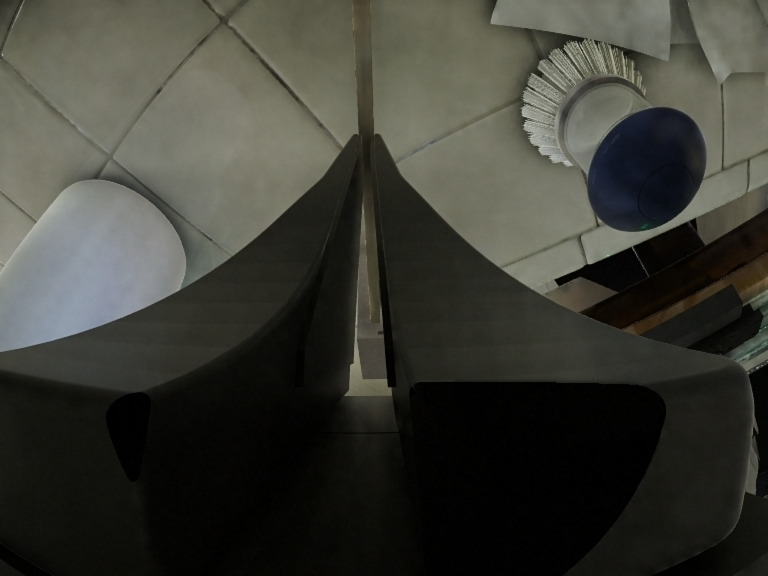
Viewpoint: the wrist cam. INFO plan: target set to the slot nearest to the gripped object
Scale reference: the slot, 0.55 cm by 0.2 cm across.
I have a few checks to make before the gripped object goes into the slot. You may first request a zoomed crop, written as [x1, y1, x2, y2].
[320, 260, 420, 360]
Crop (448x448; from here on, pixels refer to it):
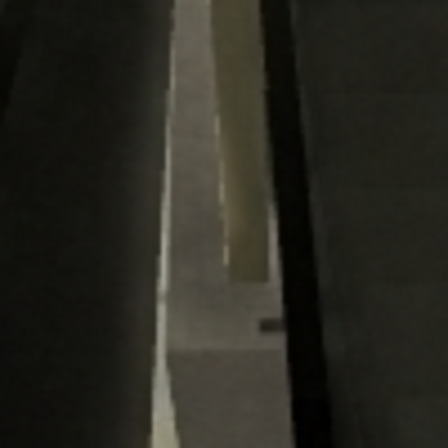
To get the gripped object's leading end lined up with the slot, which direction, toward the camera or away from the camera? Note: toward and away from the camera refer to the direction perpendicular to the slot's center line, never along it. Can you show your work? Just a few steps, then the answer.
Leading end at (248, 278), slot at (281, 326)
Gap along the axis ≈ 7.1 mm
Pushed straight in, it lands at (250, 312)
Its miss has a component of 15.1 px away from the camera
Scale that way ≈ 6.99 px/mm
Offset = 15.1 / 6.99 = 2.2 mm
Answer: Toward
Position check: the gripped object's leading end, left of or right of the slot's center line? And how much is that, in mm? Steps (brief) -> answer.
Leading end at (248, 278), slot at (281, 326)
Gap along the axis ≈ 7.1 mm
Pushed straight in, it lands at (250, 312)
Its miss has a component of 30.1 px left
Scale that way ≈ 8.39 px/mm
Offset = 30.1 / 8.39 = 3.6 mm
Answer: Left, 3.6 mm
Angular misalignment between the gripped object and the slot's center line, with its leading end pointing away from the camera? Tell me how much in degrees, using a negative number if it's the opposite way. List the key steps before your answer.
If it were straight, the gripped object would be seen about 35° from end-on
It's seen about 33° from end-on
Its tail end leans 35 - 33 = 2° toward the camera, so its leading end points away from the camera
Answer: 2
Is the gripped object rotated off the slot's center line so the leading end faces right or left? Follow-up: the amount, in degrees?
0 degrees
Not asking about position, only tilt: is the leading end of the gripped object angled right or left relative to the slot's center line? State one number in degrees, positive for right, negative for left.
0
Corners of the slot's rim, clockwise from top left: (258, 319), (304, 318), (305, 332), (258, 333)
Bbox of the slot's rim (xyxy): [258, 318, 305, 333]
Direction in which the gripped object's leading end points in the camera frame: [0.01, 0.62, 0.78]
